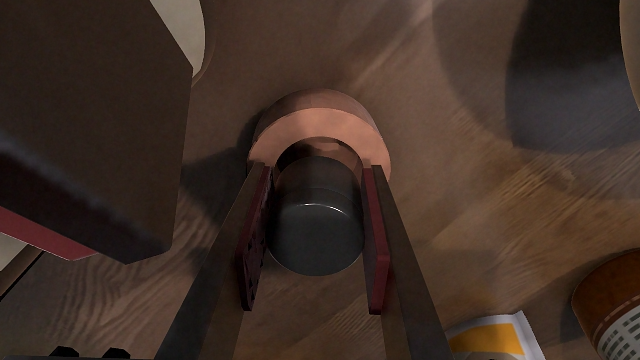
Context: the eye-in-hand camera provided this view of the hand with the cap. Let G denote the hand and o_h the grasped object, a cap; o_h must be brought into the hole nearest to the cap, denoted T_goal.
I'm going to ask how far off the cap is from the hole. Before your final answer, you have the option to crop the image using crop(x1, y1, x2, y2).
crop(230, 70, 440, 280)
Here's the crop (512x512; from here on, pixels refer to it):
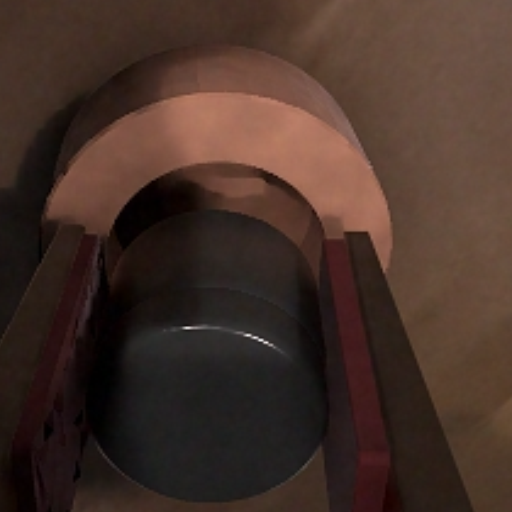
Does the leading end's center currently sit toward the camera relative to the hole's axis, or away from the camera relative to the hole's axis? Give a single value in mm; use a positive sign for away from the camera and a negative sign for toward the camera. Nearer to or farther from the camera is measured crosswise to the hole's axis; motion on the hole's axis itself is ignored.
+4
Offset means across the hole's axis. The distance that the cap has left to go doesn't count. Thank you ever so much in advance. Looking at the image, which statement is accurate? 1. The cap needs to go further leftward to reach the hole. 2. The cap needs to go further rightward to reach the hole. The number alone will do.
2
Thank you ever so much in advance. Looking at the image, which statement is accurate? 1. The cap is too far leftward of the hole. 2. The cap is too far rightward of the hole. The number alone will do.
1
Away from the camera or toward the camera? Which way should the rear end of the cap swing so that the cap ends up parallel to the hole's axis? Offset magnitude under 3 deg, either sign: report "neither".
neither
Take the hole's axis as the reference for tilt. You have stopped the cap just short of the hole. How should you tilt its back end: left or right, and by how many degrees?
Right, 4.4°
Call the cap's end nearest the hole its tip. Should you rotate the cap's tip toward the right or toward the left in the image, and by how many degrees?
Toward the left, 4.4°
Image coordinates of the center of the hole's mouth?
(216, 263)
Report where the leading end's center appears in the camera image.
(213, 302)
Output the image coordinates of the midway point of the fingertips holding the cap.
(213, 297)
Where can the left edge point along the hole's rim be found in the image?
(106, 273)
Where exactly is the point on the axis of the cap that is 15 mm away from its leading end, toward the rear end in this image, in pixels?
(210, 363)
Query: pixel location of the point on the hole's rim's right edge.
(327, 253)
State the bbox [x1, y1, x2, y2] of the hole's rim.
[105, 162, 327, 350]
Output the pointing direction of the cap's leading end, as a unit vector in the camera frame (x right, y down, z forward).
[0.03, -0.52, 0.86]
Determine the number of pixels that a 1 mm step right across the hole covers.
6.6
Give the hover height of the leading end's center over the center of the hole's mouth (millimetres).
4 mm
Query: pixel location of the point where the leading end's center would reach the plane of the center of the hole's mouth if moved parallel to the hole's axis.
(212, 286)
